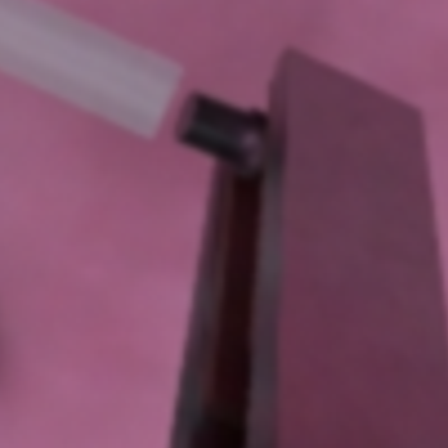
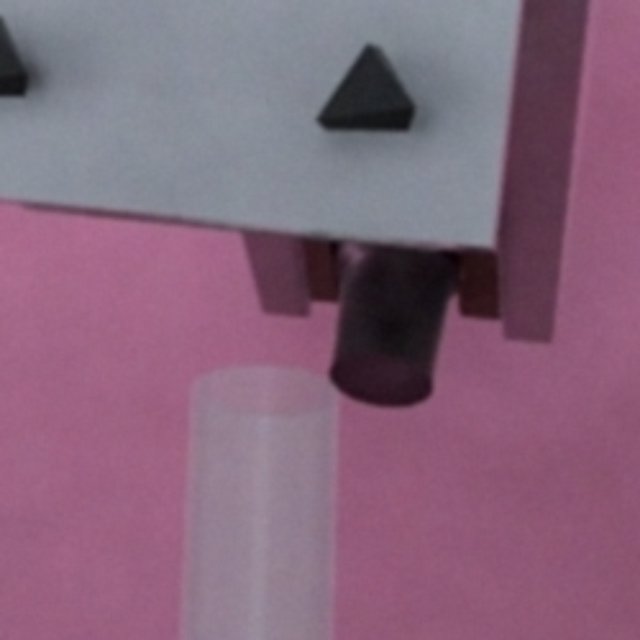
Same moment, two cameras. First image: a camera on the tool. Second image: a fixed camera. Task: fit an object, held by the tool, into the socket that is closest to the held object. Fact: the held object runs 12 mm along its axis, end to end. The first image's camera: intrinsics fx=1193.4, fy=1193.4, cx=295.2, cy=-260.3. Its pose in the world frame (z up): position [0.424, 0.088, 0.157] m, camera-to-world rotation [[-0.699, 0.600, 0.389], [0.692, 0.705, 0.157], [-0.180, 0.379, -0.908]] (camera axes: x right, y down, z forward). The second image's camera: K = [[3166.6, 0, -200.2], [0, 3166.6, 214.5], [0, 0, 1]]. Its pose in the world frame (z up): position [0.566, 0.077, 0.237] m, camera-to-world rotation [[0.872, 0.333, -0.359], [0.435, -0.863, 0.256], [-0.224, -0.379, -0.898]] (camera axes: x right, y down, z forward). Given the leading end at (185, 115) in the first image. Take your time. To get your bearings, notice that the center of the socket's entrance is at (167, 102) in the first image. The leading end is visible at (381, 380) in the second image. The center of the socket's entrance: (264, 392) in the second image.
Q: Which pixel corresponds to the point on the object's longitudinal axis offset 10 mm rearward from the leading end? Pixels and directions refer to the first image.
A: (251, 142)
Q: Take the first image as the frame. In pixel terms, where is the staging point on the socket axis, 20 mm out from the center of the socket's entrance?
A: (311, 168)
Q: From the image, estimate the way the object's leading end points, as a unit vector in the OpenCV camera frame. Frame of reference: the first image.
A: [-0.87, -0.43, -0.24]
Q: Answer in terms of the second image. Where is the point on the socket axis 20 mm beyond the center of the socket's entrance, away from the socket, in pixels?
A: (274, 115)
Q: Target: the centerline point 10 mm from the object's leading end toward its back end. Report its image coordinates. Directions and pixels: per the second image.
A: (400, 257)
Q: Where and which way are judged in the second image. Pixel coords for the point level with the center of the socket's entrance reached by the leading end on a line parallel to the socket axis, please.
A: (380, 429)
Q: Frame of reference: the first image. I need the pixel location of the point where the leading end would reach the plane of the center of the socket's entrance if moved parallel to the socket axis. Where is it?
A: (162, 105)
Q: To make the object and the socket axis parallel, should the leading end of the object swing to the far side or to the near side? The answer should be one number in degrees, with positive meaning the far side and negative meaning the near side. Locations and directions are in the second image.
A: 10
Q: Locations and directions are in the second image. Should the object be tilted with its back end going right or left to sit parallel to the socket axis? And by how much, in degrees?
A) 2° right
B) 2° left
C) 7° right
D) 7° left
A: D
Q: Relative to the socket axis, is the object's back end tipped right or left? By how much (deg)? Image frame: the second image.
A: right, 7°
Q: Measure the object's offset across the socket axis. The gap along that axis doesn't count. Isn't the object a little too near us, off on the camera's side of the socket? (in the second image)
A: No
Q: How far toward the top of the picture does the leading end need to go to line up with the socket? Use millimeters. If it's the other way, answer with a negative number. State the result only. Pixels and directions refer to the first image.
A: 0.5
